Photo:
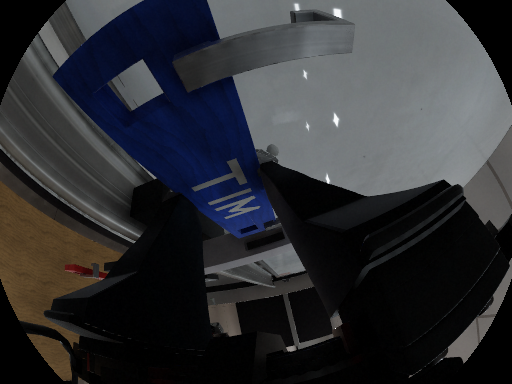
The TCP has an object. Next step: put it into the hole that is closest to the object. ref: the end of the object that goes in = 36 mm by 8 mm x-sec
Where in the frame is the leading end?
(256, 228)
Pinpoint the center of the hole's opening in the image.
(263, 239)
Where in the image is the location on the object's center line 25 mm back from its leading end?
(250, 220)
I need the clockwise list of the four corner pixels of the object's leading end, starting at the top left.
(236, 230), (274, 217), (277, 225), (238, 238)
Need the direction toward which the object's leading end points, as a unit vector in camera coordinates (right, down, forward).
[0.18, 0.41, 0.90]
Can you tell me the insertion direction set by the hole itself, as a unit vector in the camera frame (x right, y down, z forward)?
[0.21, 0.47, 0.86]
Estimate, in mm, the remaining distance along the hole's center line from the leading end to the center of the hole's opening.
Hard to tell from this far: probably 15 to 34 mm. A closer look would help.
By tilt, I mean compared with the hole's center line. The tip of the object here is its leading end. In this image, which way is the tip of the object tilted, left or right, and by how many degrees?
Left, 2 degrees
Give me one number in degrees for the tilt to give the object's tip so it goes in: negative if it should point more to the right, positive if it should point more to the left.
-2°
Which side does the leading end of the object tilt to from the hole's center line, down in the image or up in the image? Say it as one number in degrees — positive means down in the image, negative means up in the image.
-4
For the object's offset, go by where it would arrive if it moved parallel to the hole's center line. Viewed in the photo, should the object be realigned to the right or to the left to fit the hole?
Right
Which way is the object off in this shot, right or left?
It's off to the left.
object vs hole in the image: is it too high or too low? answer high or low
high
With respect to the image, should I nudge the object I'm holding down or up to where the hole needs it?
down
